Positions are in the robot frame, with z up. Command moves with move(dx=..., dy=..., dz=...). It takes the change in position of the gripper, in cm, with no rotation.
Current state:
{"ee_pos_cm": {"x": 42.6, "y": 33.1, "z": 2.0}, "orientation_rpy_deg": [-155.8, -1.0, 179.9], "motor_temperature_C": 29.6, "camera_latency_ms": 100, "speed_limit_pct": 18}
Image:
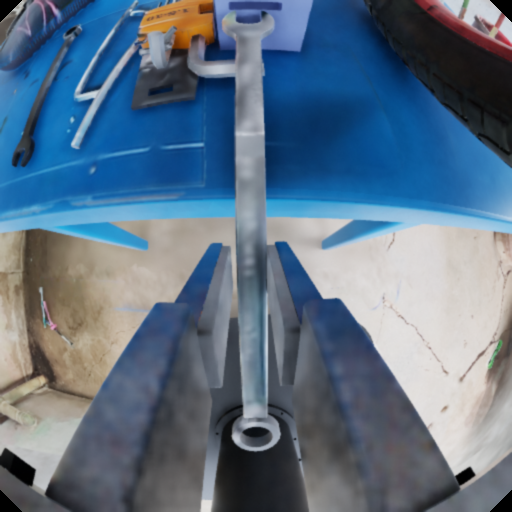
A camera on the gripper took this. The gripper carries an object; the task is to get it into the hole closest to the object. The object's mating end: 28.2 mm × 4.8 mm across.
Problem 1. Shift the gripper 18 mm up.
move(dx=0.0, dy=0.0, dz=1.8)
